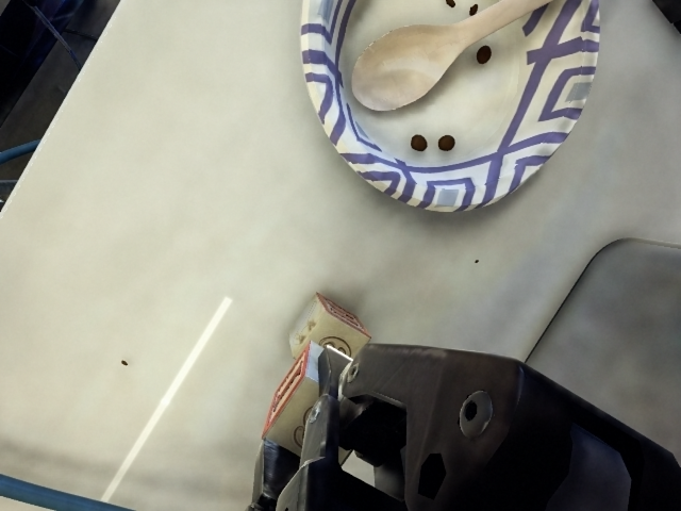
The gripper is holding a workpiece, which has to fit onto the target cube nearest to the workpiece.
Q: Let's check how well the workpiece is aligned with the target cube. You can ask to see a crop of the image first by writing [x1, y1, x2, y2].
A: [210, 230, 410, 430]
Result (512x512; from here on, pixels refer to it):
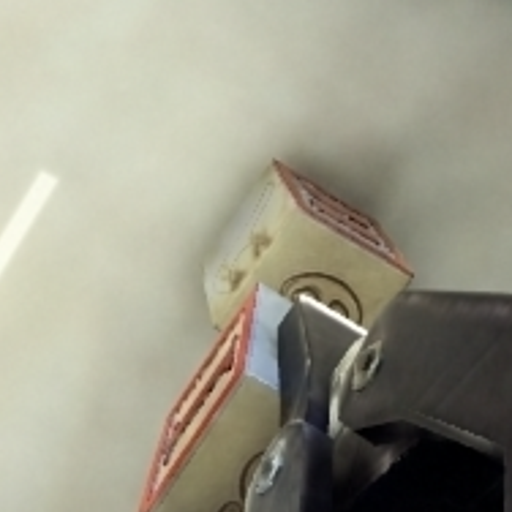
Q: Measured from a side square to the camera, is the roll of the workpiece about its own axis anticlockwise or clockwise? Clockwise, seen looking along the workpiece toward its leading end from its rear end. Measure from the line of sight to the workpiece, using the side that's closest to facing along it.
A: Clockwise
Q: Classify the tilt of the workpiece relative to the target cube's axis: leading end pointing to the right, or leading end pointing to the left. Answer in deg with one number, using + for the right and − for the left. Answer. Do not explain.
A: 10
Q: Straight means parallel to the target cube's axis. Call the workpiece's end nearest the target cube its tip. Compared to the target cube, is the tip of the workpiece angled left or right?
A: Right.
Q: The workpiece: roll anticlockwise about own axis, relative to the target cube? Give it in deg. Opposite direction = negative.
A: 1
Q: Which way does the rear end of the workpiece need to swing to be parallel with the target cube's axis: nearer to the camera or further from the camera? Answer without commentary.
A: Further
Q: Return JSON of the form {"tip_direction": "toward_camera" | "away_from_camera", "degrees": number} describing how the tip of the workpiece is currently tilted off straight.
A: {"tip_direction": "away_from_camera", "degrees": 5}
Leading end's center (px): (287, 396)
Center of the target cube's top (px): (316, 301)
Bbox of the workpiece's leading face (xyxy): [162, 279, 413, 507]
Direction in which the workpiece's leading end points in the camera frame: [-0.02, -0.18, 0.98]
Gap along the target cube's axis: 33.0 mm
